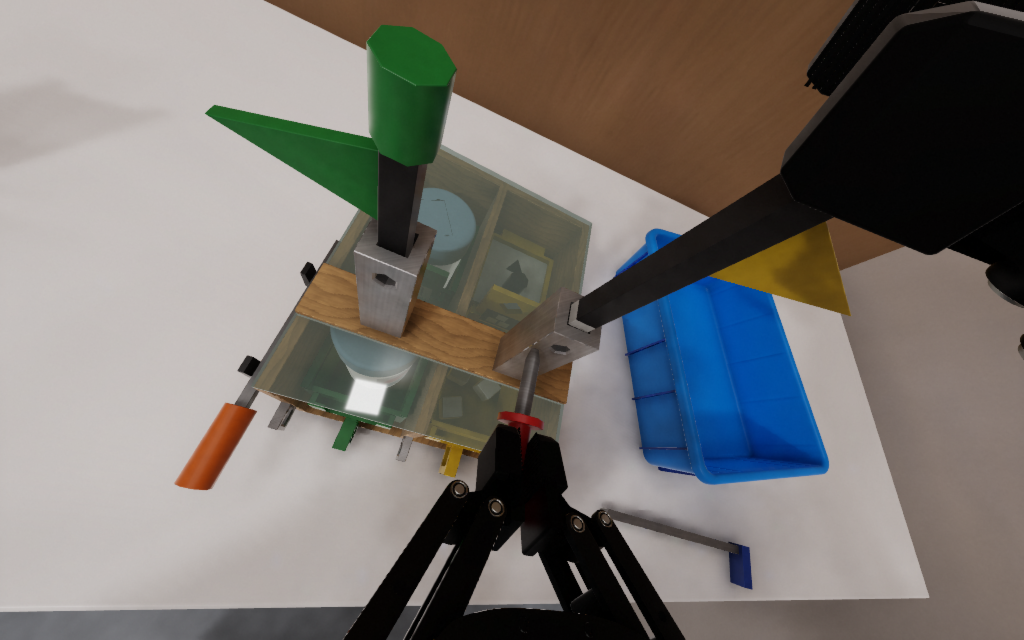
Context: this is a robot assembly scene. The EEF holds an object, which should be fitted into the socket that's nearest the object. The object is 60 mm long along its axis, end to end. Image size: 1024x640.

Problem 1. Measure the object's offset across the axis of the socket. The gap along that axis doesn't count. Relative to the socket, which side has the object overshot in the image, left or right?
Left

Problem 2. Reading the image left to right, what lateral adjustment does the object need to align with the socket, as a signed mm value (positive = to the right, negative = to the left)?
+10 mm

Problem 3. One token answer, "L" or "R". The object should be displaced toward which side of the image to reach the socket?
R
